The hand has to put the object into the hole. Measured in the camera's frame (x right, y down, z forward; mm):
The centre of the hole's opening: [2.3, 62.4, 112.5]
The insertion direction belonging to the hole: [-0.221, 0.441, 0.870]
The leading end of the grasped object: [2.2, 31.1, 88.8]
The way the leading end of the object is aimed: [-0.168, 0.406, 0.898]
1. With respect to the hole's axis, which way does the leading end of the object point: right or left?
right

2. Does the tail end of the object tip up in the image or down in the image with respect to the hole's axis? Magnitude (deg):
down, 3°

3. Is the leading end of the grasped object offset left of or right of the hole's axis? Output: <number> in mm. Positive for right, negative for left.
-7.8

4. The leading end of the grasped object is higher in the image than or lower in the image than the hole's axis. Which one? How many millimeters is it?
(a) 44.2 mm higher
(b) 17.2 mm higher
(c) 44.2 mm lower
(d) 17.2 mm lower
b
